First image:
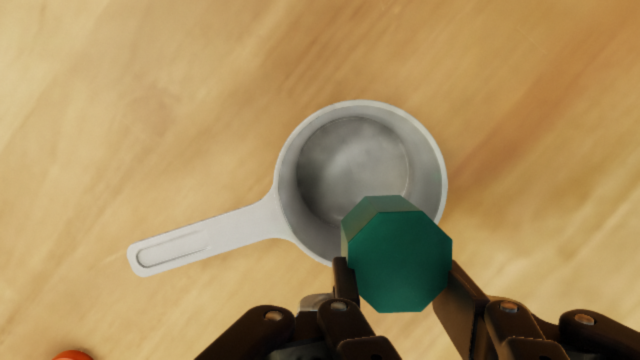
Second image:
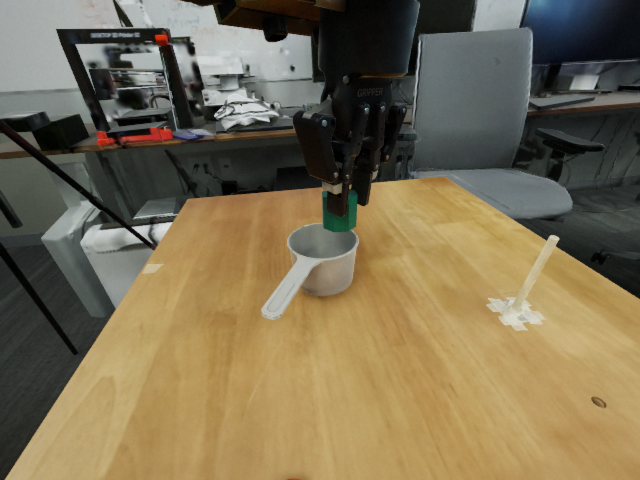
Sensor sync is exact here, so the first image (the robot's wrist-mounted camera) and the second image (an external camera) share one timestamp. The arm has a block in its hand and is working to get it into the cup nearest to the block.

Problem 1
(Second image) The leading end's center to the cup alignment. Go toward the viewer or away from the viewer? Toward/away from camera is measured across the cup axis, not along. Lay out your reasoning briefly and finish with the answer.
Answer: Leading end at (339, 224), cup at (322, 239)
Gap along the axis ≈ 22.2 mm
Pushed straight in, it lands at (339, 241)
Its miss has a component of 2.3 px toward the viewer
Scale that way ≈ 0.43 px/mm
Offset = 2.3 / 0.43 = 5.3 mm
=> away
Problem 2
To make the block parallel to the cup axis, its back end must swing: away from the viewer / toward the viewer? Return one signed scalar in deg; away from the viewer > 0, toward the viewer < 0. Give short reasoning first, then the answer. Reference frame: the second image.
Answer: If it were straight, the block would be seen about 62° from end-on
It's seen about 64° from end-on
Its back end leans 64 - 62 = 2° away from the viewer, so its leading end points toward the viewer
=> -2
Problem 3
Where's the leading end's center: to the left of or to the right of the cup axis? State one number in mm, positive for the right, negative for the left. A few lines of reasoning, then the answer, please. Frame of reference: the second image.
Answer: Leading end at (339, 224), cup at (322, 239)
Gap along the axis ≈ 22.2 mm
Pushed straight in, it lands at (339, 241)
Its miss has a component of 16.4 px to the right
Scale that way ≈ 0.83 px/mm
Offset = 16.4 / 0.83 = 19.8 mm
=> 19.8
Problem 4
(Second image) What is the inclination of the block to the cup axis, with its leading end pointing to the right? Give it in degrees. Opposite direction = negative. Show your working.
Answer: Leading end at (339, 224)
10 mm back along its center line: (339, 216)
If it were straight, that would be at (339, 216)
The difference has a component of 0.1 px to the right
At about 0.88 px/mm, that's 0.1 / 0.88 = 0.1 mm
Its back end leans asin(0.1 / 10) = 1° that way, so its leading end points to the left
=> -1
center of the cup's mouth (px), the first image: (359, 188)
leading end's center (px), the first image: (382, 236)
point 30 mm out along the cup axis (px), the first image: (365, 198)
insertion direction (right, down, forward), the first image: [0.02, -0.13, 0.99]
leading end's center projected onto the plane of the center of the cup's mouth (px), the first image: (377, 224)
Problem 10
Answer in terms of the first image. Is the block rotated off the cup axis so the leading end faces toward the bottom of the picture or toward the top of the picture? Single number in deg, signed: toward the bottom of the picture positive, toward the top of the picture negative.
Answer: 1
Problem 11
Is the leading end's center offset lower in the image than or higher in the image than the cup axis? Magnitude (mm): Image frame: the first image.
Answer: 18.5 mm lower
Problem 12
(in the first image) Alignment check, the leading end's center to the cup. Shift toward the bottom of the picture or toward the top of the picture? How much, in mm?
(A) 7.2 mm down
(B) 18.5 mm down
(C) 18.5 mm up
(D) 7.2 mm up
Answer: C
